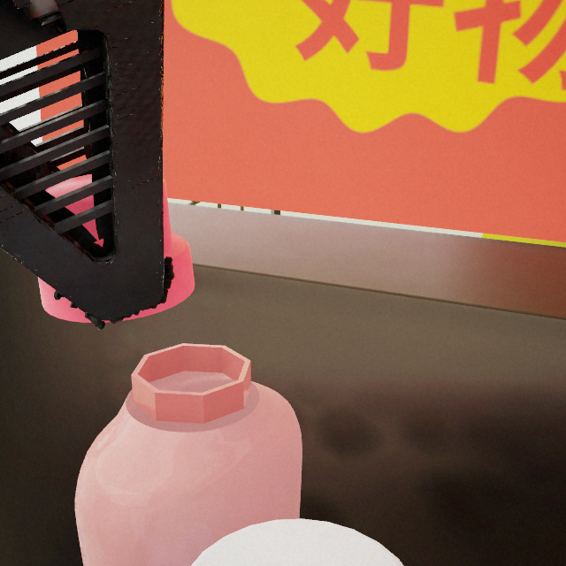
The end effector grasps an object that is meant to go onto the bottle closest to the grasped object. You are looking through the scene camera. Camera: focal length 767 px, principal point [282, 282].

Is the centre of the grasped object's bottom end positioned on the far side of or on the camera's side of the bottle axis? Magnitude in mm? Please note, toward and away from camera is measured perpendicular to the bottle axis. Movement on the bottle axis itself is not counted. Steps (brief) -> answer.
Bottom at [119, 292], bottle at [192, 367]
Gap along the axis ≈ 21.9 mm
Pushed straight on, it lands at [125, 373]
Its miss has a component of 0.6 px towards the camera
Scale that way ≈ 1.75 px/mm
Offset = 0.6 / 1.75 = 0.3 mm
So: 0.3 mm to the camera's side
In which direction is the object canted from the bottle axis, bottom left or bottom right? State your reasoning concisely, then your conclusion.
Bottom at [119, 292]
10 mm back along its center line: [114, 253]
If it were straight, that would be at [116, 252]
The difference has a component of 2.6 px left
At about 4.29 px/mm, that's 2.6 / 4.29 = 0.6 mm
Its top leans asin(0.6 / 10) = 3° that way, so its bottom points right
So: right
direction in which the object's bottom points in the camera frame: [0.05, 0.93, 0.36]
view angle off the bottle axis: 64°
